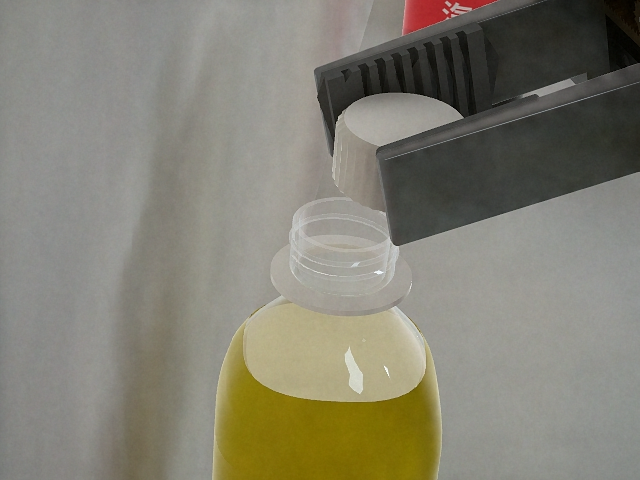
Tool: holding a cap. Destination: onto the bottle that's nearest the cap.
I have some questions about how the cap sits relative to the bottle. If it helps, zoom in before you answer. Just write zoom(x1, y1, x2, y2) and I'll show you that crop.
zoom(180, 60, 550, 430)
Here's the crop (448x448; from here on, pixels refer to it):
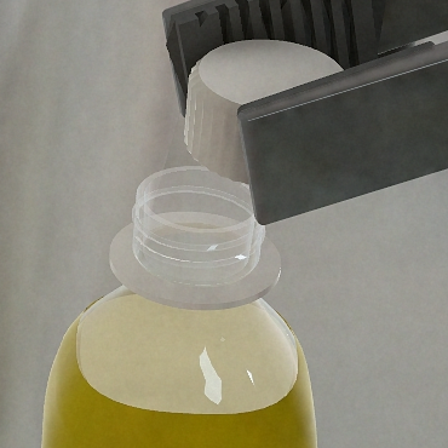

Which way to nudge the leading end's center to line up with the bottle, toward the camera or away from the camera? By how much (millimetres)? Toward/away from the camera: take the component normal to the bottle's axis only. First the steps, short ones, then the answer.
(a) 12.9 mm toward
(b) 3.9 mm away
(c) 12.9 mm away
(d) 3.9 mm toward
Leading end at x=265, y=146, bottle at x=200, y=198
Gap along the axis ≈ 20.3 mm
Pushed straight on, it lands at x=255, y=239
Its miss has a component of 34.6 px toward the camera
Scale that way ≈ 2.69 px/mm
Offset = 34.6 / 2.69 = 12.9 mm
So: c

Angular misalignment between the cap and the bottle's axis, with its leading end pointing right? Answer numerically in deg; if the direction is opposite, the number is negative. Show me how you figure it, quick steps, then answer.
Leading end at x=265, y=146
10 mm back along its center line: x=269, y=99
If it were straight, that would be at x=270, y=99
The difference has a component of 0.5 px left
At about 5.44 px/mm, that's 0.5 / 5.44 = 0.1 mm
Its back end leans asin(0.1 / 10) = 1° that way, so its leading end points right
So: 1
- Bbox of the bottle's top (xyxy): [136, 165, 265, 233]
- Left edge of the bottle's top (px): x=136, y=192
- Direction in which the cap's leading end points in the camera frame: [-0.06, 0.85, 0.52]
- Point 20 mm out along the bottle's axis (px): x=209, y=108
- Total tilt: 1°
